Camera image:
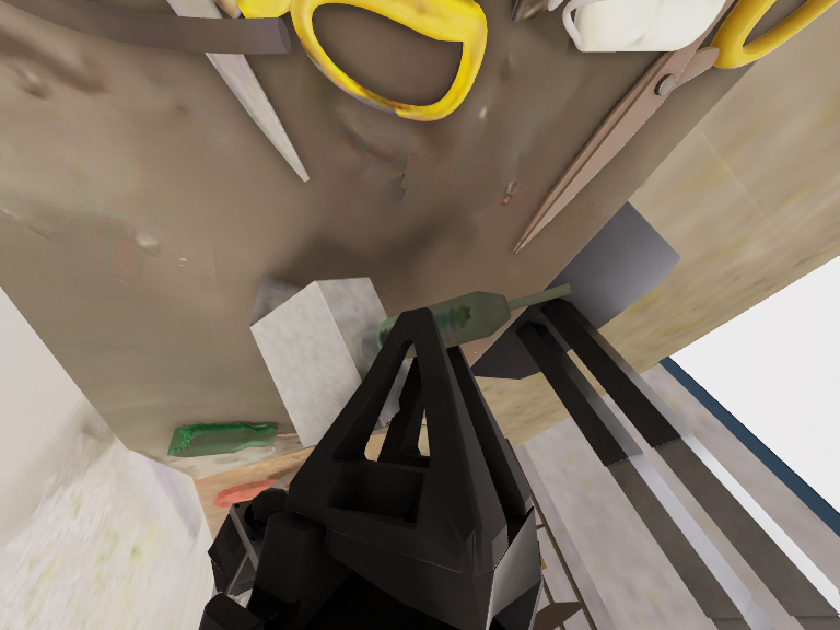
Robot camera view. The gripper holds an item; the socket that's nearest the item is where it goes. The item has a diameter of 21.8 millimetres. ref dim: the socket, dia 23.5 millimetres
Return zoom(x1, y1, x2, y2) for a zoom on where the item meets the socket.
zoom(290, 210, 540, 460)
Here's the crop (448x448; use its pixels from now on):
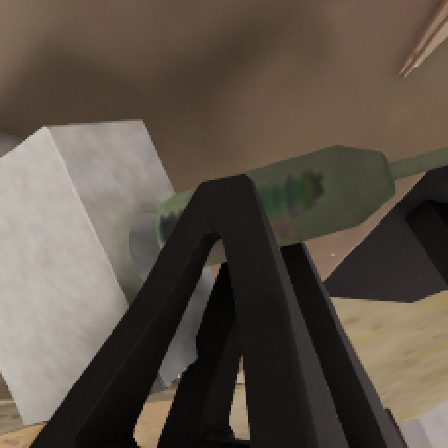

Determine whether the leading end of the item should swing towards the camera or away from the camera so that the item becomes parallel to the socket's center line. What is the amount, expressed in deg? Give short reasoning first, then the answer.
Leading end at (176, 234)
50 mm back along its center line: (349, 184)
If it were straight, that would be at (337, 161)
The difference has a component of 2.8 px away from the camera
At about 1.08 px/mm, that's 2.8 / 1.08 = 2.6 mm
Its rear end leans asin(2.6 / 50) = 3° that way, so its leading end points towards the camera
Answer: Away, 3°

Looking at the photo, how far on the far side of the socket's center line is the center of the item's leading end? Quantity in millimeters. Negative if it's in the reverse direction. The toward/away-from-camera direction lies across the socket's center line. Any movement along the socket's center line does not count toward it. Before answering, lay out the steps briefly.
Leading end at (176, 234), socket at (160, 252)
Gap along the axis ≈ 5.3 mm
Pushed straight in, it lands at (162, 240)
Its miss has a component of 7.1 px away from the camera
Scale that way ≈ 2.23 px/mm
Offset = 7.1 / 2.23 = 3.2 mm
Answer: 3.2

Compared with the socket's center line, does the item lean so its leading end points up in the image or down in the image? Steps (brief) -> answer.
Leading end at (176, 234)
50 mm back along its center line: (349, 184)
If it were straight, that would be at (337, 161)
The difference has a component of 25.5 px down in the image
At about 4.28 px/mm, that's 25.5 / 4.28 = 6.0 mm
Its rear end leans asin(6.0 / 50) = 7° that way, so its leading end points up in the image
Answer: Up

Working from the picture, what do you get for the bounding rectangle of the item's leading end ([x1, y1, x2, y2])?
[153, 198, 197, 270]

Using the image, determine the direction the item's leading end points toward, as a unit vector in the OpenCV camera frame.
[-0.87, 0.28, 0.41]

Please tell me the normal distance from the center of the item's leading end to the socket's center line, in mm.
4.4 mm
